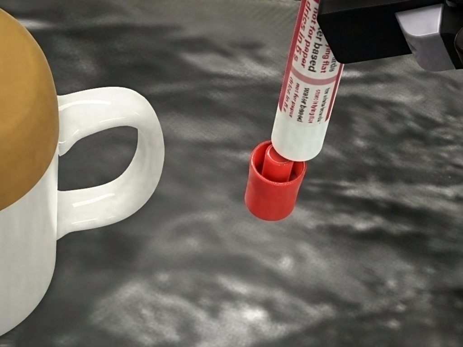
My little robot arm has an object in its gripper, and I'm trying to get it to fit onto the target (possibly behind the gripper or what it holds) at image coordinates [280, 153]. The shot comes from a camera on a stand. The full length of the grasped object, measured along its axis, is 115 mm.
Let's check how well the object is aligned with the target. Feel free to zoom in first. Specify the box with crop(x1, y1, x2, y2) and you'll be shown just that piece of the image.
crop(230, 50, 360, 180)
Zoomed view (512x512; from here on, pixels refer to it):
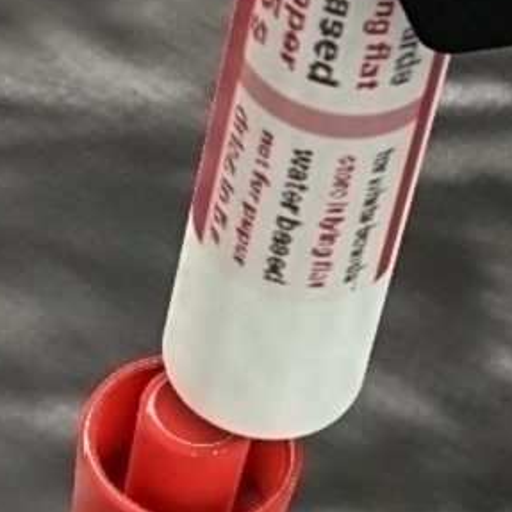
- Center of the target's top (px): (199, 408)
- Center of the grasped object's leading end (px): (262, 361)
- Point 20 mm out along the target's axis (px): (232, 260)
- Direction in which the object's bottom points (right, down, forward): [-0.12, 0.59, 0.80]
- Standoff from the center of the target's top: 2.1 mm
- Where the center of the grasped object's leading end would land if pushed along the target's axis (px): (258, 376)

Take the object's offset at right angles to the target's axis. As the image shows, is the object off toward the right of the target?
Yes

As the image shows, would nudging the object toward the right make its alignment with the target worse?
Yes

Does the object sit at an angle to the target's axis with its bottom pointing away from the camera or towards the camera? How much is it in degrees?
0°

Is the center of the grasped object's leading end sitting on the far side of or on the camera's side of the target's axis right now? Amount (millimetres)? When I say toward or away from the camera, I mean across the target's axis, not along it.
4.6 mm to the far side
